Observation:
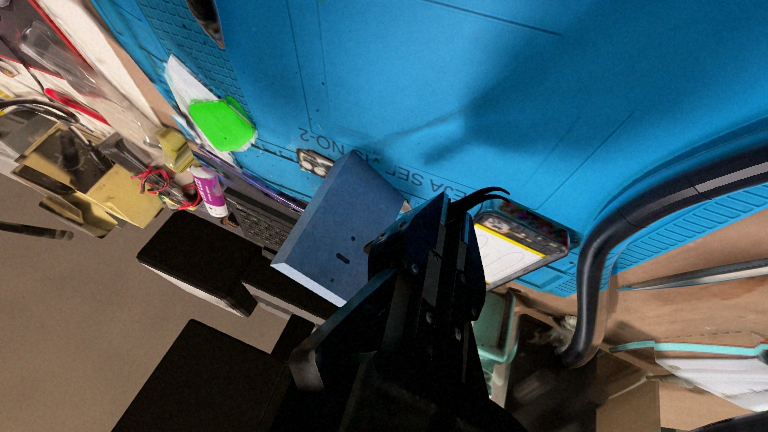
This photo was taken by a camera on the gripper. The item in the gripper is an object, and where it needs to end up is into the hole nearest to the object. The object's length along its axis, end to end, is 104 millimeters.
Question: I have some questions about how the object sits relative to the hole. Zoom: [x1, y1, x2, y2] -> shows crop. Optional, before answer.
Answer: [290, 210, 390, 310]
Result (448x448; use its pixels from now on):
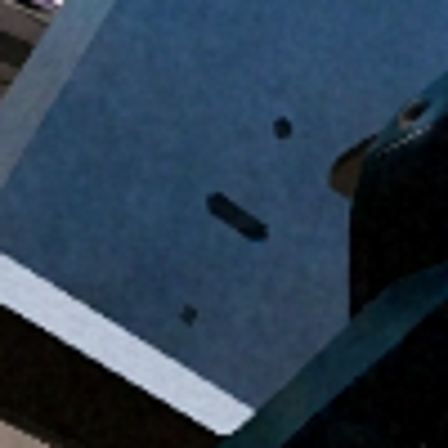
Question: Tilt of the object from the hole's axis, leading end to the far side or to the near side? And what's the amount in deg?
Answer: Unclear from this view: probably between 20° to the near side and 9° to the far side. A closer look or another angle would help.
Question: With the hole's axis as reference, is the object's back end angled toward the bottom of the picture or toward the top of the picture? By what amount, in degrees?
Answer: Hard to tell from this view: probably between 30° up and 2° up. A closer look or another angle would help.
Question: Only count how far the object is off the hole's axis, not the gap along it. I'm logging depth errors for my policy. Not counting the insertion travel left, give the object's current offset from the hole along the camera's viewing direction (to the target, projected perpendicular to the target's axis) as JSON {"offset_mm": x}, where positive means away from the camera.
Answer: {"offset_mm": 3}
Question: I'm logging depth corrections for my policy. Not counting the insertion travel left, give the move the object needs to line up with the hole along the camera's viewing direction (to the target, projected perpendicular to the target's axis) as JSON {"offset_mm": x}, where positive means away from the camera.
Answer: {"offset_mm": -3}
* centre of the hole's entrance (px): (237, 218)
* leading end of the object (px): (339, 187)
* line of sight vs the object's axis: 41°
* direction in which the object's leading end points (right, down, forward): [-0.64, 0.36, 0.68]
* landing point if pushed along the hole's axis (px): (248, 201)
